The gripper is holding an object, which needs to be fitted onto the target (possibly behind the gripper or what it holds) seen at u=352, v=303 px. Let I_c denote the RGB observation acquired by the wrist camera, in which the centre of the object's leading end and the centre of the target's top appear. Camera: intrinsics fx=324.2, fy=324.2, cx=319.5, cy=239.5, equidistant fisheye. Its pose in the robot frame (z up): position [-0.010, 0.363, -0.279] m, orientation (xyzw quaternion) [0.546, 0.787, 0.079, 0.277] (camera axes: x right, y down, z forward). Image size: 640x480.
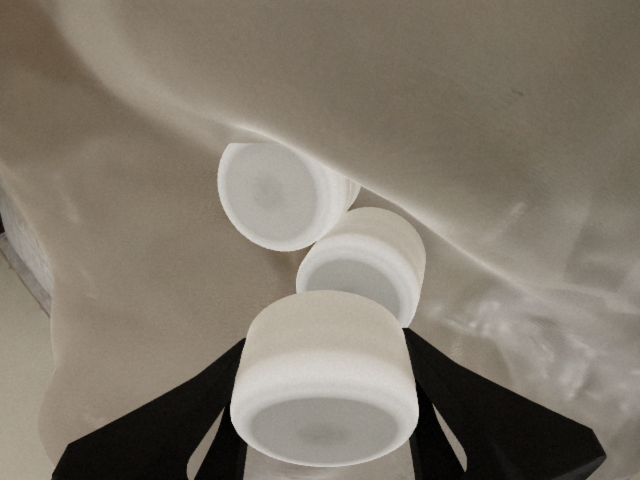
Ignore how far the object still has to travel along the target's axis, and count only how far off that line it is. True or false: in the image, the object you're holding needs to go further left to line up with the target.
False

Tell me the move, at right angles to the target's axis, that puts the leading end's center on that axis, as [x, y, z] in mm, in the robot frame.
[0.4, 0.8, 0.0]

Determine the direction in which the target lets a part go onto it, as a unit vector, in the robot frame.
[0.00, 0.00, -1.00]

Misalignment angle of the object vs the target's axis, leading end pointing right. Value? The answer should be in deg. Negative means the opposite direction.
-18
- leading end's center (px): [325, 353]
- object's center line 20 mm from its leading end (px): [324, 402]
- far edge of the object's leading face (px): [306, 395]
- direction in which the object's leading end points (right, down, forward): [0.03, -0.47, 0.88]
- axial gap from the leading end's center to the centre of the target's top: 30 mm
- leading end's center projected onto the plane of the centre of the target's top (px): [350, 301]
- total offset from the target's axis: 1 mm
